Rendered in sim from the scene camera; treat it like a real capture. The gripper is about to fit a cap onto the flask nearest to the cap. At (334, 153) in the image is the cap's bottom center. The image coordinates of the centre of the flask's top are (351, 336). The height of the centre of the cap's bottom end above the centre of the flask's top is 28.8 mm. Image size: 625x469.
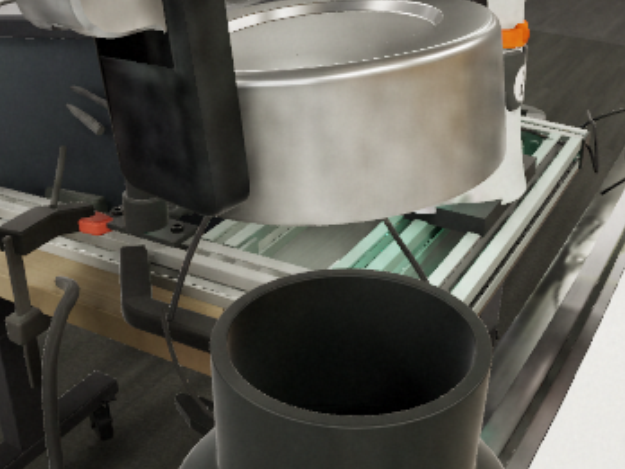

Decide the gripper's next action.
Tilt the cap's rear end 5.4° right, pivoting on its bottom. Shift the cap 3.1 mm right and 10.6 mm to the near side. Then guide it straight on.
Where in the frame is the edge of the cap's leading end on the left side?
(168, 169)
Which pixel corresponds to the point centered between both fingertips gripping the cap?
(325, 151)
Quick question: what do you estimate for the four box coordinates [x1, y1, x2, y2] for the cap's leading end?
[165, 101, 505, 227]
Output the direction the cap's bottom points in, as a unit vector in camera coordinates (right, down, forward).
[0.19, 0.85, 0.50]
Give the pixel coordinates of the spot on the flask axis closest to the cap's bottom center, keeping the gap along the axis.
(354, 178)
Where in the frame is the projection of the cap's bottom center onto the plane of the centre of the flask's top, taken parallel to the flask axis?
(334, 303)
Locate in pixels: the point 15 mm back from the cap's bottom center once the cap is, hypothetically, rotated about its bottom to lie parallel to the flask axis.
(332, 65)
